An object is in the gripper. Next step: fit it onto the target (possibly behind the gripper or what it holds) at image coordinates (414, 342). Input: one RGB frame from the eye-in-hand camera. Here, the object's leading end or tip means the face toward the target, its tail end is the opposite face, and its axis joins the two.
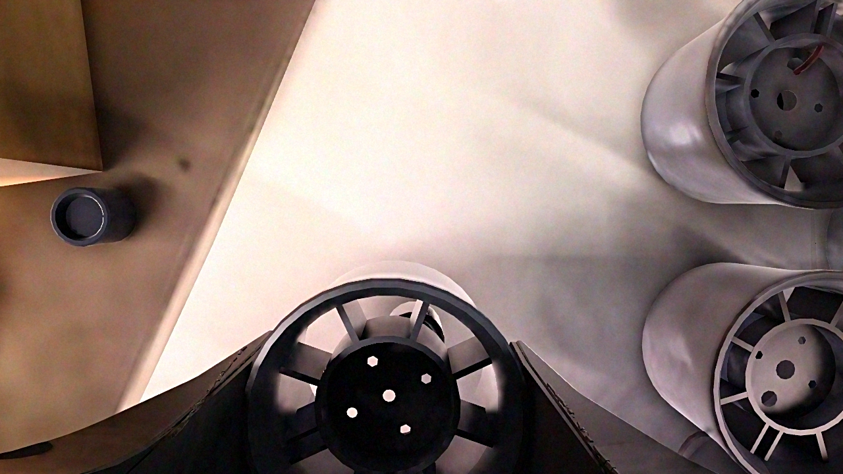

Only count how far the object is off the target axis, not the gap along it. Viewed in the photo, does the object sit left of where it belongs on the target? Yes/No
Yes

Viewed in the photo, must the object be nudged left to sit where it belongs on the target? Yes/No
No

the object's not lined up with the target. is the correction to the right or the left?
to the right

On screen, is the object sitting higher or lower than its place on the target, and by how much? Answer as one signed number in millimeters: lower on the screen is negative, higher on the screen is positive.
-1.2 mm
